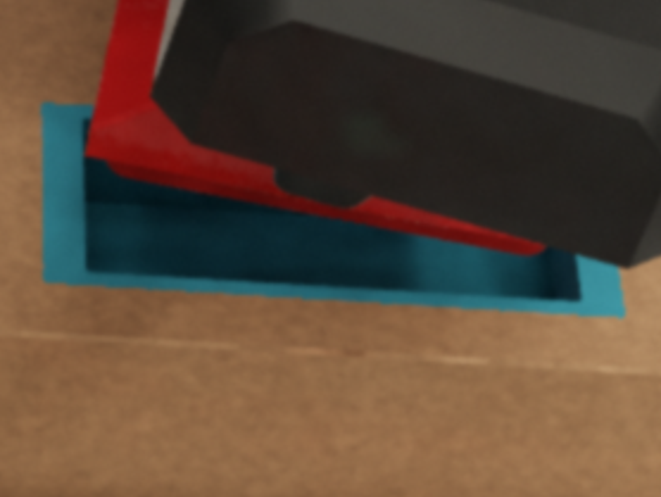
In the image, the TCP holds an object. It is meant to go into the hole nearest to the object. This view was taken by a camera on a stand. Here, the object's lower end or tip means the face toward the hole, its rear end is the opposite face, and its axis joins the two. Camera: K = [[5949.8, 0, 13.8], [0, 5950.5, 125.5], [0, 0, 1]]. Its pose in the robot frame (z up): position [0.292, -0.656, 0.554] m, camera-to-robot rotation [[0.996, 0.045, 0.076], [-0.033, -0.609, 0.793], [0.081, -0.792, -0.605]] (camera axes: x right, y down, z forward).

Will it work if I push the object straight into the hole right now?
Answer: No. Tilt the object's rear end 3 degrees left and 6 degrees away from the camera, pivoting on its lower end. Turn it 9 degrees counterclockwise, as seen from its rear end. Then slide it straight in.
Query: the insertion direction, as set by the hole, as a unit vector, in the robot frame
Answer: [0.00, 0.00, -1.00]
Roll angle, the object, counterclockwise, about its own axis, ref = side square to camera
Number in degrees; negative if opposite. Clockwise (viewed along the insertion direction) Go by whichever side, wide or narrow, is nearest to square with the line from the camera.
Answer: 2
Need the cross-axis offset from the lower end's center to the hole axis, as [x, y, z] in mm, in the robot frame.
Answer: [0.3, 0.1, 0.0]
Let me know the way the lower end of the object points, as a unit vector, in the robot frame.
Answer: [-0.04, 0.10, -0.99]
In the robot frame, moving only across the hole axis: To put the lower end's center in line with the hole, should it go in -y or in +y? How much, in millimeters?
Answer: 0 mm
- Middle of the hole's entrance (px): (328, 208)
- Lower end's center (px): (334, 150)
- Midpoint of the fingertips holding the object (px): (335, 108)
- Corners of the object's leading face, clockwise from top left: (130, 42), (562, 126), (544, 262), (102, 176)
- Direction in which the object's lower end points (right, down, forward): [-0.12, 0.72, 0.68]
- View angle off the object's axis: 47 degrees
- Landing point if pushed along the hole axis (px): (326, 208)
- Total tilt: 6 degrees
